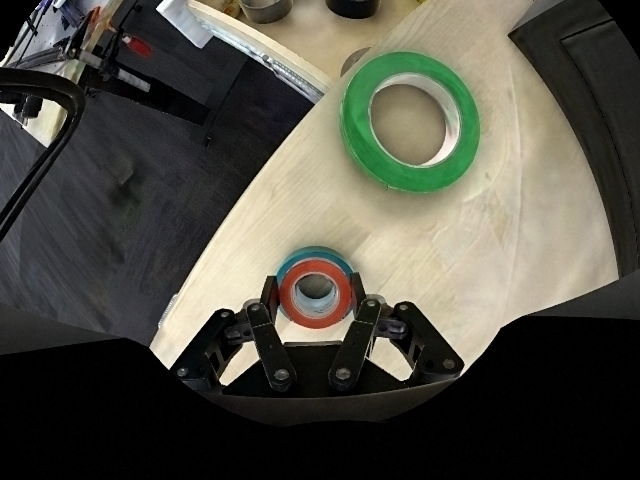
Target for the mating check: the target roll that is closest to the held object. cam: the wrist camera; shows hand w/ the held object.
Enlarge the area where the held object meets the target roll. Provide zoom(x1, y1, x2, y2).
zoom(210, 180, 390, 360)
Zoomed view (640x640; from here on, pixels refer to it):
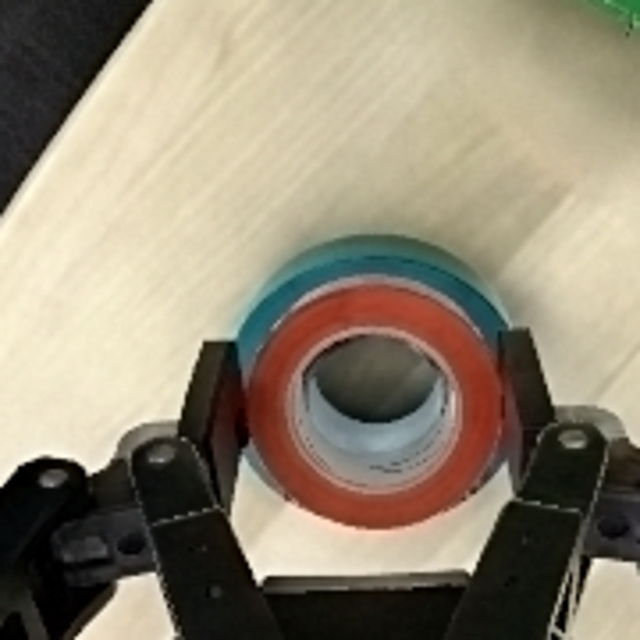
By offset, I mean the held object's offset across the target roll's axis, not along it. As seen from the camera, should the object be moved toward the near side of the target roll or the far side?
far
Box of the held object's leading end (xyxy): [258, 274, 492, 497]
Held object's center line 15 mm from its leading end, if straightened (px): [374, 419]
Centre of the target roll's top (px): [375, 402]
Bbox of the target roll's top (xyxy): [224, 257, 528, 528]
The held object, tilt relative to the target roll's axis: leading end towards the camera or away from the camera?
Away
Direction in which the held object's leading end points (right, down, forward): [0.00, -0.04, 1.00]
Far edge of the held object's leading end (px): [371, 498]
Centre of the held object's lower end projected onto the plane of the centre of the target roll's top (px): [376, 371]
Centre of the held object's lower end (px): [375, 388]
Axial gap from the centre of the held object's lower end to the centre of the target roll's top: 9 mm
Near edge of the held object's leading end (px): [380, 271]
